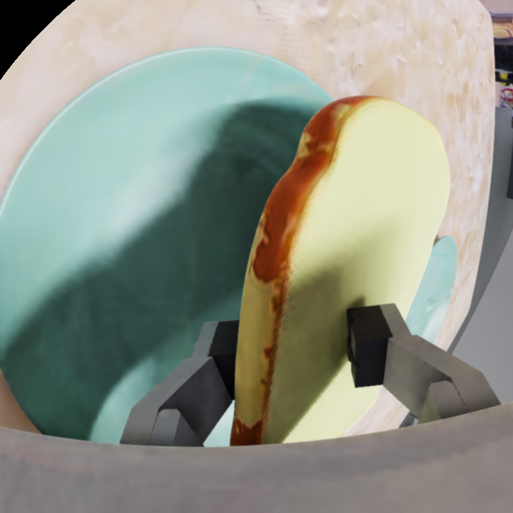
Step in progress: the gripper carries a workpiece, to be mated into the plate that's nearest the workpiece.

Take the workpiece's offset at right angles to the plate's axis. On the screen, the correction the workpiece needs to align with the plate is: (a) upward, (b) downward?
(b) downward
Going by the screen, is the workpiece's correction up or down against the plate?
The correction is down on the screen.
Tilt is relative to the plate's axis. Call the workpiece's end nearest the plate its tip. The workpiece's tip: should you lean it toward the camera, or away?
away
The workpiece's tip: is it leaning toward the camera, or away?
toward
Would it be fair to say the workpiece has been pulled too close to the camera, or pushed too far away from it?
pushed
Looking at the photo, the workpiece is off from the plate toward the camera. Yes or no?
No
